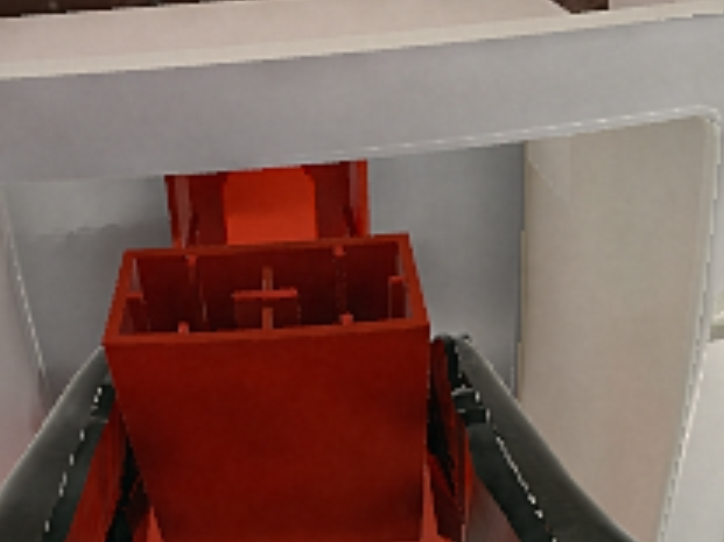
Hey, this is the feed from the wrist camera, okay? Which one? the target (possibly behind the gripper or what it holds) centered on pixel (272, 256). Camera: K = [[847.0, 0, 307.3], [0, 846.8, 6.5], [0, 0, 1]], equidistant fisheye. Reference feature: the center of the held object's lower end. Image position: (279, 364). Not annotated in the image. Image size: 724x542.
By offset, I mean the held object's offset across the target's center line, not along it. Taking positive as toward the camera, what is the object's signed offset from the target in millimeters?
+2.7 mm
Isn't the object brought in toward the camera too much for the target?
Yes
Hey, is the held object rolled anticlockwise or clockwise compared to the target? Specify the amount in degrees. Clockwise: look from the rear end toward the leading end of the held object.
0.8 deg anticlockwise
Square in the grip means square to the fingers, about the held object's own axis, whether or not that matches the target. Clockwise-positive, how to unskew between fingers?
+1.7°
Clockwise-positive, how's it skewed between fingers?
-1.7°
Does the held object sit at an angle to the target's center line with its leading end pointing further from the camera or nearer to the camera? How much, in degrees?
10.0 deg nearer
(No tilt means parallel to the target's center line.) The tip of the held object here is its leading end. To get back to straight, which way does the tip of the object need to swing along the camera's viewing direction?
Away from the camera
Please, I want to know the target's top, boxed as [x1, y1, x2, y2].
[156, 107, 375, 381]
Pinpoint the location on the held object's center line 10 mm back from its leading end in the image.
(280, 424)
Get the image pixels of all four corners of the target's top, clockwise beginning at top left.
(156, 121), (367, 107), (375, 369), (190, 381)
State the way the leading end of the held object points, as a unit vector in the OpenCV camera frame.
[-0.04, -0.35, 0.94]
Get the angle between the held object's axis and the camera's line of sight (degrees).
44.6
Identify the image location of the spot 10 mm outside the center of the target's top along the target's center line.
(273, 286)
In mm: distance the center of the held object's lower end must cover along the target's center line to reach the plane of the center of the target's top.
34.9 mm
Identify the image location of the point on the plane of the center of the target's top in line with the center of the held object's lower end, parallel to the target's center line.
(273, 241)
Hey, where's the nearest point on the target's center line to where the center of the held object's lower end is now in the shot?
(277, 381)
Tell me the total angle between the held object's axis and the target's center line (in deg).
10.1
